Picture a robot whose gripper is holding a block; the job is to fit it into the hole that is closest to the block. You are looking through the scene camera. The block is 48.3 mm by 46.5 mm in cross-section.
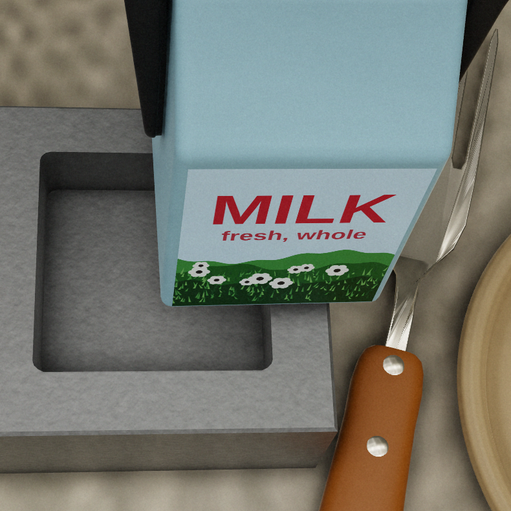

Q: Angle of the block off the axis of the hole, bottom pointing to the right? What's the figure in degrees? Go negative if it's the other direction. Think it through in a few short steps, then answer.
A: Bottom at (261, 208)
50 mm back along its center line: (298, 59)
If it were straight, that would be at (289, 78)
The difference has a component of 7.1 px to the right
At about 5.67 px/mm, that's 7.1 / 5.67 = 1.3 mm
Its top leans asin(1.3 / 50) = 1° that way, so its bottom points to the left
Answer: -1
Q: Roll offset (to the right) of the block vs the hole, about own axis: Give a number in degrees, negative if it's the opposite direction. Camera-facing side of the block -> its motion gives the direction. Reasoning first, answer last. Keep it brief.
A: Across its bottom, its midline runs from (155, 209) to (364, 207)
Matched to the hole, that would run from (155, 205) to (364, 211)
So it's rolled about 2° to the right
Answer: 2
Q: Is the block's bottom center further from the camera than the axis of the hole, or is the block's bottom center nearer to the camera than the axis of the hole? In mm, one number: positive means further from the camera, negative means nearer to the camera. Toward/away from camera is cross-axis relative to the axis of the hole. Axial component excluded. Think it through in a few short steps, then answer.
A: Bottom at (261, 208), hole at (153, 257)
Gap along the axis ≈ 3.0 mm
Pushed straight in, it lands at (260, 215)
Its miss has a component of 55.2 px further from the camera
Scale that way ≈ 4.13 px/mm
Offset = 55.2 / 4.13 = 13.4 mm
Answer: 13.4
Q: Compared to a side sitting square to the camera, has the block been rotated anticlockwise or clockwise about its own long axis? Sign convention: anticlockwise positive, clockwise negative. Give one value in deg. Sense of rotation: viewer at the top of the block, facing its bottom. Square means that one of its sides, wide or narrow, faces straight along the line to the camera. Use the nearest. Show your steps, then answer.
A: Across its bottom, its midline runs from (155, 209) to (364, 207)
Square to the camera, that would run from (159, 183) to (363, 234)
So it's rolled about 17° anticlockwise
Answer: 17
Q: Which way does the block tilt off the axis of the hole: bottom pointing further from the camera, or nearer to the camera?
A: Nearer
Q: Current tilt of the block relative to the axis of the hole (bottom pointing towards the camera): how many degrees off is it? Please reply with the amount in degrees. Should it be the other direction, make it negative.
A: 5
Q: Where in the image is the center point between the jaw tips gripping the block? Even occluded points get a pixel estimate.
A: (287, 139)
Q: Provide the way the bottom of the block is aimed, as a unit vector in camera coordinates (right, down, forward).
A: [-0.13, 0.42, 0.90]
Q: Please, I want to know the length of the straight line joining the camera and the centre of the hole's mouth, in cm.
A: 23.1 cm
